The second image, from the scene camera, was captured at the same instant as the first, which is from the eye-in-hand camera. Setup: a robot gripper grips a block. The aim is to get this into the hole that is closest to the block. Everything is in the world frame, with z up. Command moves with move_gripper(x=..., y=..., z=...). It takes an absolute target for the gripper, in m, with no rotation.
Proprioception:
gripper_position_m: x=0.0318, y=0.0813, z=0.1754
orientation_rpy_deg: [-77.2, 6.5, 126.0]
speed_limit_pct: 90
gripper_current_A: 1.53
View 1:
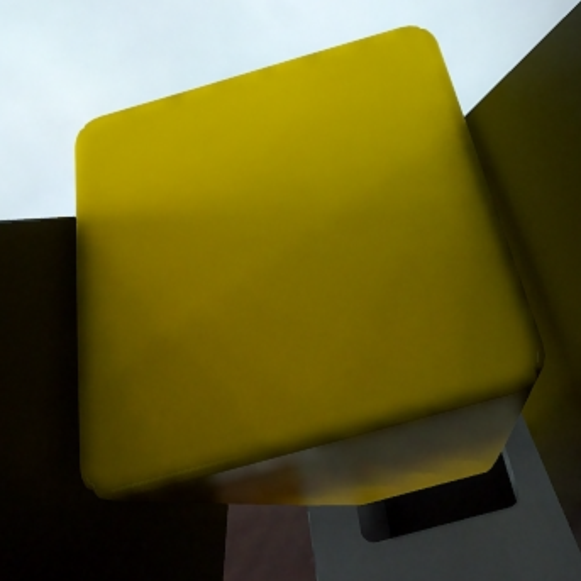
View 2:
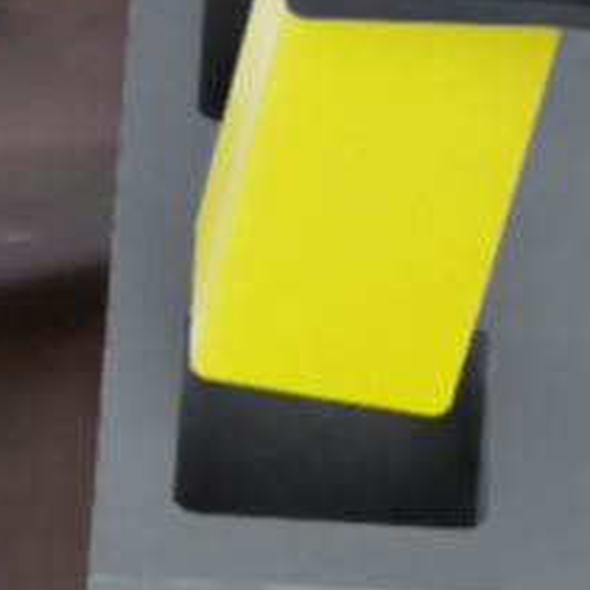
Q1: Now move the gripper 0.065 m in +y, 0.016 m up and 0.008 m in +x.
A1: move_gripper(x=0.0398, y=0.1463, z=0.1914)
